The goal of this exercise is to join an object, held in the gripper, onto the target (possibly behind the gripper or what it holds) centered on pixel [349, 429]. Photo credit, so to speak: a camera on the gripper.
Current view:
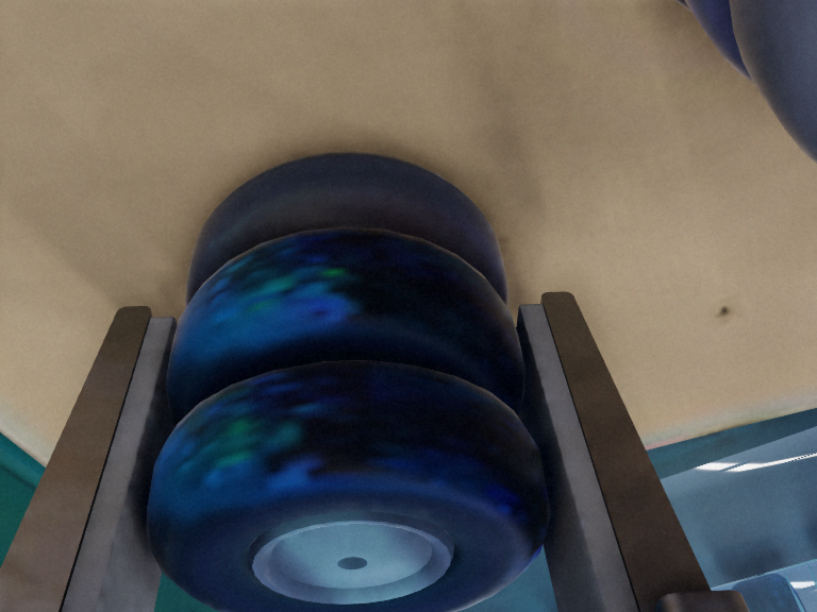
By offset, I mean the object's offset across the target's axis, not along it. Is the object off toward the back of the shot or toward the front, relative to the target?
Toward the back
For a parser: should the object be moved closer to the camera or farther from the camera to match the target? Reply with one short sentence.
It should be moved closer to the camera.
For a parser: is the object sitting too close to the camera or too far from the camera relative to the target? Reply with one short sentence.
It is too far from the camera.
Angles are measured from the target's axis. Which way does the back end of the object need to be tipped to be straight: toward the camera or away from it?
The back end needs to be tipped toward the camera.
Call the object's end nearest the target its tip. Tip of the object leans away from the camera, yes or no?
No
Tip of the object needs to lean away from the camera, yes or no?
Yes
